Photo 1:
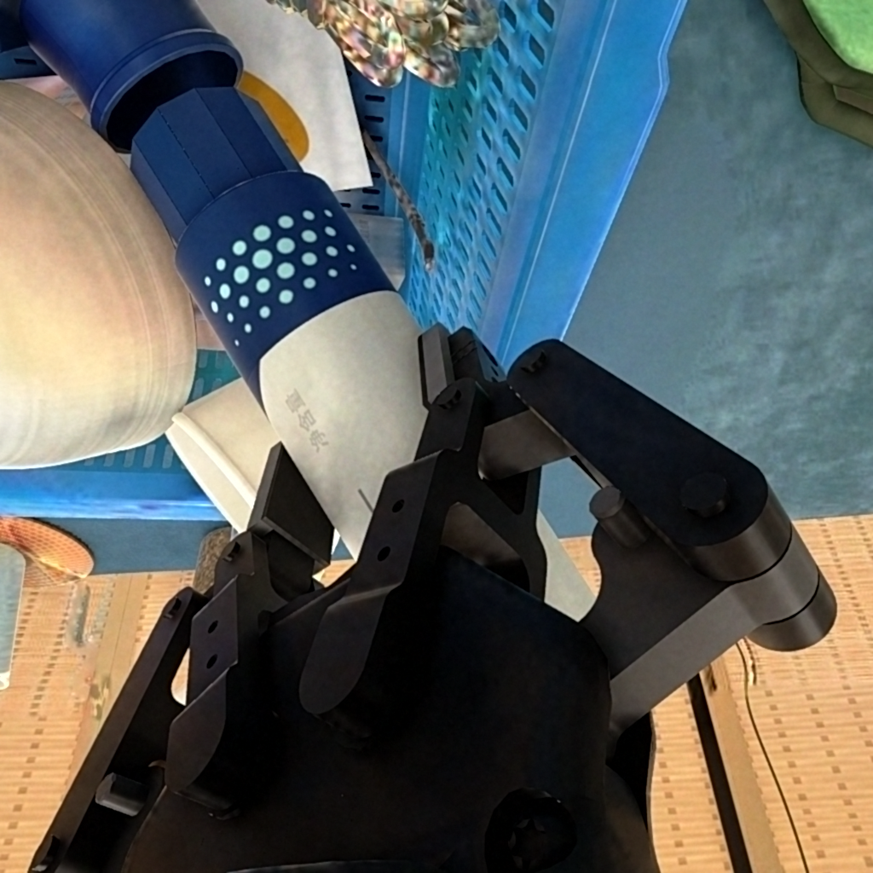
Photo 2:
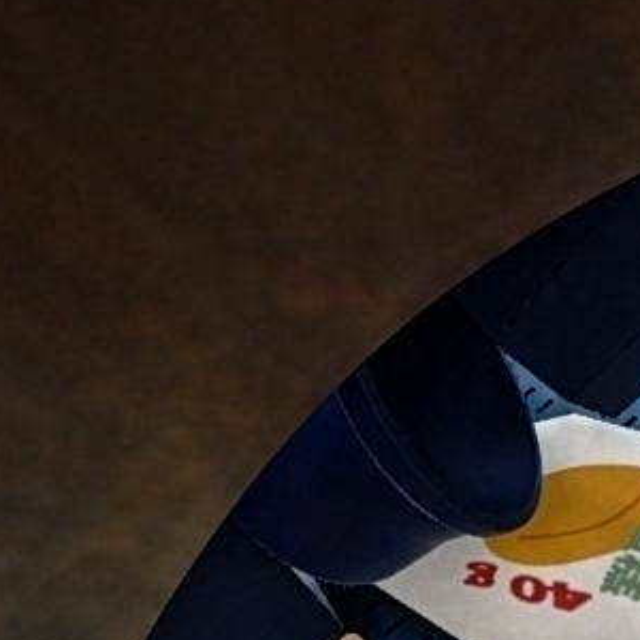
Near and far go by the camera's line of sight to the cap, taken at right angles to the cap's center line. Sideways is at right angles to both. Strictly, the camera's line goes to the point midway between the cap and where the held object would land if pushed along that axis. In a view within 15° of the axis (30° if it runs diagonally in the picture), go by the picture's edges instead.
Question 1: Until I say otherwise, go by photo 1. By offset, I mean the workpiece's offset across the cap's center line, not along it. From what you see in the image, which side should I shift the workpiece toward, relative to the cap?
The right

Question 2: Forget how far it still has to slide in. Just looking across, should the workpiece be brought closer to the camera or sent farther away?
farther away

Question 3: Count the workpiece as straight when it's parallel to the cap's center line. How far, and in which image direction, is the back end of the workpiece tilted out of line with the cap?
2° to the left

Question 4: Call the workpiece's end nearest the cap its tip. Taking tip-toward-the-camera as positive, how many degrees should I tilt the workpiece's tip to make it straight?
17 degrees
